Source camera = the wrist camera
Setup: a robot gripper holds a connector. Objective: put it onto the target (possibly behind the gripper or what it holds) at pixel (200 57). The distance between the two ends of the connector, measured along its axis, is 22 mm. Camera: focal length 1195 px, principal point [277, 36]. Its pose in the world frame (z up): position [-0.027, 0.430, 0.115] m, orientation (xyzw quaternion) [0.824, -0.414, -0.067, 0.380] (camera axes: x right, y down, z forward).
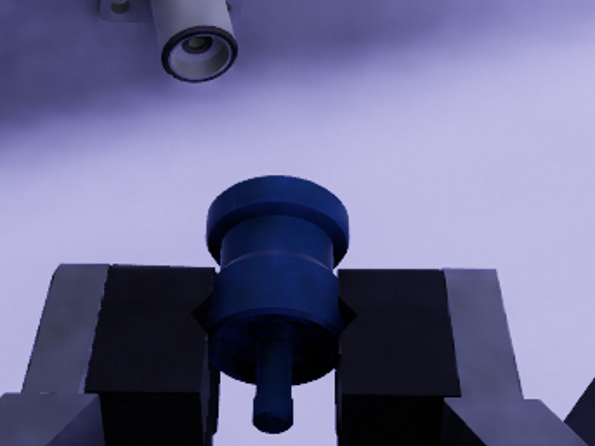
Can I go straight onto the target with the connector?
No. Tilt the connector's rear end 13° right and 2° farther from the camera, pivoting on its leading end. Move the connector 3.8 mm left and 2.3 mm closer to the camera. Then guide it straight on.
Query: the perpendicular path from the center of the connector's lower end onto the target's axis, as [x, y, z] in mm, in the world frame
[-1.4, 4.2, 0.0]
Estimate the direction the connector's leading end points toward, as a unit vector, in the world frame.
[0.14, -0.18, -0.97]
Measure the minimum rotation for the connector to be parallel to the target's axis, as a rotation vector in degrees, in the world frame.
[10, 8, 0]
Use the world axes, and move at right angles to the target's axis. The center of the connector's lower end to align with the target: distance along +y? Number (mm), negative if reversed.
4.2
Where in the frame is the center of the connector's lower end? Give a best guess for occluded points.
[278, 218]
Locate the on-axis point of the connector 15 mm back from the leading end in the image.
[274, 354]
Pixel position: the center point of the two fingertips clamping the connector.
[277, 307]
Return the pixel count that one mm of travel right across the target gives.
9.3
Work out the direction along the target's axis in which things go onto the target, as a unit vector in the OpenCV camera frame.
[-0.20, -0.68, 0.70]
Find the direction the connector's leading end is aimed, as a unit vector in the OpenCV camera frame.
[0.02, -0.69, 0.72]
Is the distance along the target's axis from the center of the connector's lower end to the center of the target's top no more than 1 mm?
no
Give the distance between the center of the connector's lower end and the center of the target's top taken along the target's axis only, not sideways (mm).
21.5
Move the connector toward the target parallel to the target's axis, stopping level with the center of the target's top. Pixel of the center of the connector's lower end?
[237, 63]
